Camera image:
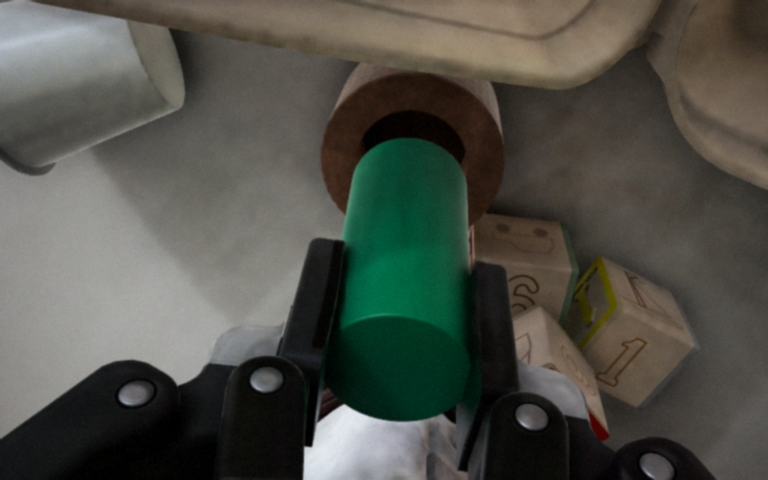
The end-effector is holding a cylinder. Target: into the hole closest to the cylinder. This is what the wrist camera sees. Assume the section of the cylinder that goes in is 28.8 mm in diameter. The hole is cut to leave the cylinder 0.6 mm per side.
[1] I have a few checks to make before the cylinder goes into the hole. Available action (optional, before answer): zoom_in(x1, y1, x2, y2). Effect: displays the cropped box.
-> zoom_in(240, 60, 630, 450)
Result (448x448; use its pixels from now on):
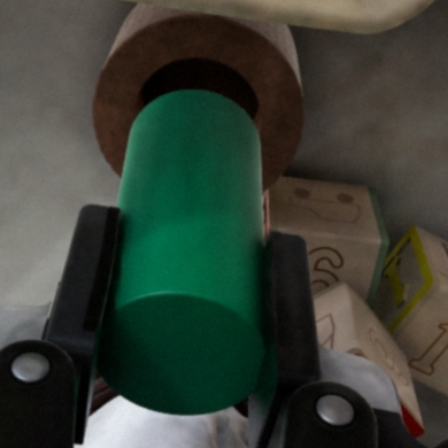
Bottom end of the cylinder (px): (194, 147)
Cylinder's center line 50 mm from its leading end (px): (181, 311)
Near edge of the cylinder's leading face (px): (202, 88)
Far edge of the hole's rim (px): (189, 177)
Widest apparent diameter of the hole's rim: 128 px
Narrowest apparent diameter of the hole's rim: 119 px
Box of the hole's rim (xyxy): [134, 57, 261, 177]
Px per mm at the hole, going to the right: 4.3
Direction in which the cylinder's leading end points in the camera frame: [0.07, -0.61, 0.79]
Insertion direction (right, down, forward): [0.09, -0.48, 0.87]
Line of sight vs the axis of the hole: 23°
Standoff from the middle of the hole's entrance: 16.5 mm
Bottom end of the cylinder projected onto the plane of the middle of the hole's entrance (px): (198, 117)

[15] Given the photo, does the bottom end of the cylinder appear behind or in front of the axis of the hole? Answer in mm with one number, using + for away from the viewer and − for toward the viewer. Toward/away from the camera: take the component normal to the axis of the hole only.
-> -0.8

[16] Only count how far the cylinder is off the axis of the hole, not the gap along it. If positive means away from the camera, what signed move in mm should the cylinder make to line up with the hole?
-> +0.8 mm

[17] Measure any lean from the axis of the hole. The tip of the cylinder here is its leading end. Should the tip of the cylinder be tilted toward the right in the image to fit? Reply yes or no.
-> yes

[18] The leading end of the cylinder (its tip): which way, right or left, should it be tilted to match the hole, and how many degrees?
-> Right, 2°

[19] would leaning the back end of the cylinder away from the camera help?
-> no

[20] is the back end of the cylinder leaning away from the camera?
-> yes
